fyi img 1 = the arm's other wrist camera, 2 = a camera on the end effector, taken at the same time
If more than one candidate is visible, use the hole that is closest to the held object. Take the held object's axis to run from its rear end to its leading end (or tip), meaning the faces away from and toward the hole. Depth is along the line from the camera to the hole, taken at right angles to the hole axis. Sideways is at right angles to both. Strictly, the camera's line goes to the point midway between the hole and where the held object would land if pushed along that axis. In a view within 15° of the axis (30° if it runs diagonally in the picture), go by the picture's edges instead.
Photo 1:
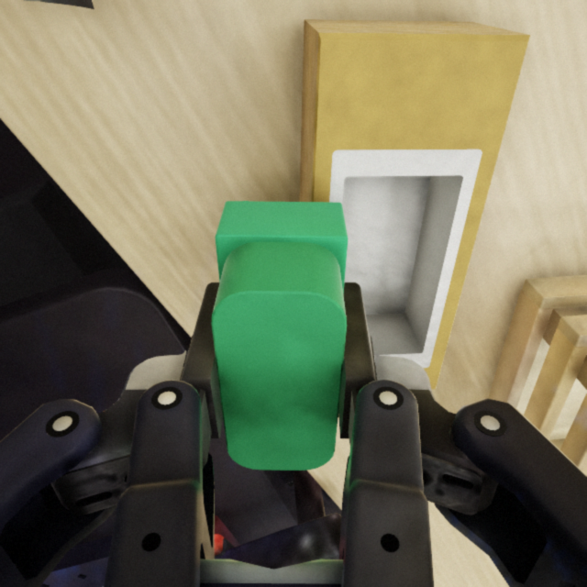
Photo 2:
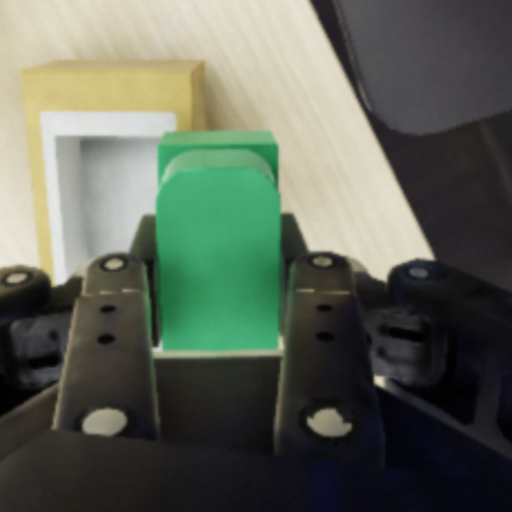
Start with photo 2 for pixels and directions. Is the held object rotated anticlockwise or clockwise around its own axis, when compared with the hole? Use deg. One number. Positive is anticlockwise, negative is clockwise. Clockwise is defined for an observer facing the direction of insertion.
1
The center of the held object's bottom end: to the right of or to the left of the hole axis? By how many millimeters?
right, 29 mm
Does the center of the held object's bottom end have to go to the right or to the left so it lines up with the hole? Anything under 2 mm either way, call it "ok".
left
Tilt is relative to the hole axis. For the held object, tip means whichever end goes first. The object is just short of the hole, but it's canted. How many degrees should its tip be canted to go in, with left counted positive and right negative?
-4°
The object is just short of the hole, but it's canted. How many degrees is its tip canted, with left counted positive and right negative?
+4°
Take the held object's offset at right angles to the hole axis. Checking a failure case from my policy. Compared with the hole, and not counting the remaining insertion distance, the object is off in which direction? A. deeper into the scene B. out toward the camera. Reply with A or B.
B
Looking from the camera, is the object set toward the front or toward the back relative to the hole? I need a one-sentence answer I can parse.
It is set toward the front.
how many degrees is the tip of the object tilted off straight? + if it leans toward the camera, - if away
-3°
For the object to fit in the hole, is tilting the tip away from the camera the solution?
No
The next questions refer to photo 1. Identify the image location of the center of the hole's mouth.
(388, 276)
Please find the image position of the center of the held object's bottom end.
(284, 297)
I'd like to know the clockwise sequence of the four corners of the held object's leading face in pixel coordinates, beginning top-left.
(224, 200), (342, 202), (329, 372), (239, 371)
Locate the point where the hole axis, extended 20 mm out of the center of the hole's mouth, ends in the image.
(406, 315)
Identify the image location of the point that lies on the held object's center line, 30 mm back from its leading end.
(281, 368)
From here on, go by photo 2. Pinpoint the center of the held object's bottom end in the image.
(218, 235)
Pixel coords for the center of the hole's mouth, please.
(114, 238)
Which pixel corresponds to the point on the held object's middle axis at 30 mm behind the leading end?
(219, 277)
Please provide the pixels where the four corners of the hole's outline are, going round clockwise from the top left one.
(53, 135), (164, 136), (170, 332), (70, 329)
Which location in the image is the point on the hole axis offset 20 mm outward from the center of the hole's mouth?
(96, 265)
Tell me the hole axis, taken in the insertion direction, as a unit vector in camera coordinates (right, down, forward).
[0.07, -0.28, 0.96]
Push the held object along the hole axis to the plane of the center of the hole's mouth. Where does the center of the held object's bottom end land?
(220, 229)
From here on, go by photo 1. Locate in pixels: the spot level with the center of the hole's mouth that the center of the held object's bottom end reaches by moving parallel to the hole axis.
(283, 289)
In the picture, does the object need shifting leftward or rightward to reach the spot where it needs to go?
It needs shifting rightward.
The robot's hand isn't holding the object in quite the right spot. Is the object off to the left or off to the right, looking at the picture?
It's off to the left.
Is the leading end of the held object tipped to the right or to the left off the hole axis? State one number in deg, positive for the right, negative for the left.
5
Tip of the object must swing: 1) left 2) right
1
